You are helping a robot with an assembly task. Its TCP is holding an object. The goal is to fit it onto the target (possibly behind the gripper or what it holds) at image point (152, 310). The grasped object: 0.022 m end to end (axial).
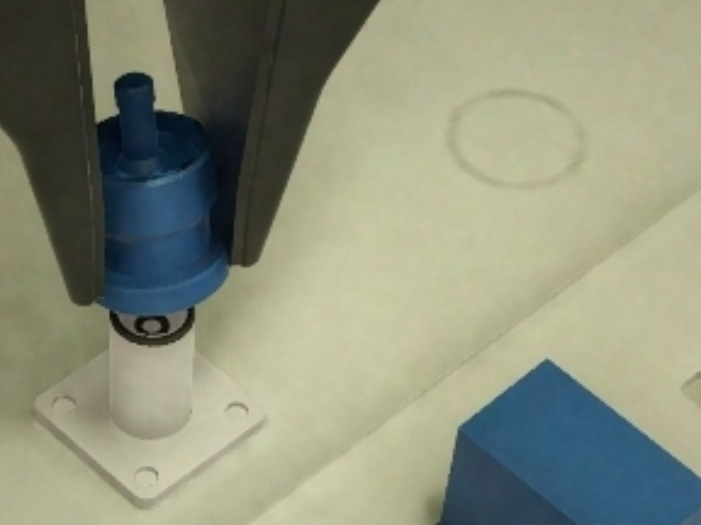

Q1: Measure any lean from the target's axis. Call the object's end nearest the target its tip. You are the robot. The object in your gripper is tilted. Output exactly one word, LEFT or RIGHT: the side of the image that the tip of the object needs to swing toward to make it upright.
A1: LEFT

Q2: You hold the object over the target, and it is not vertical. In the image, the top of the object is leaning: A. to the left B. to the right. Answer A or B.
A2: A

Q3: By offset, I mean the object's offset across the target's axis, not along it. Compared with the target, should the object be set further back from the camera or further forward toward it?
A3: Further forward

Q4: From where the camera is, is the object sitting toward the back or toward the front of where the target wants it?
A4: back

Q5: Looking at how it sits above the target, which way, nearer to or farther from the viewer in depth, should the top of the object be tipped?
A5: Toward the viewer
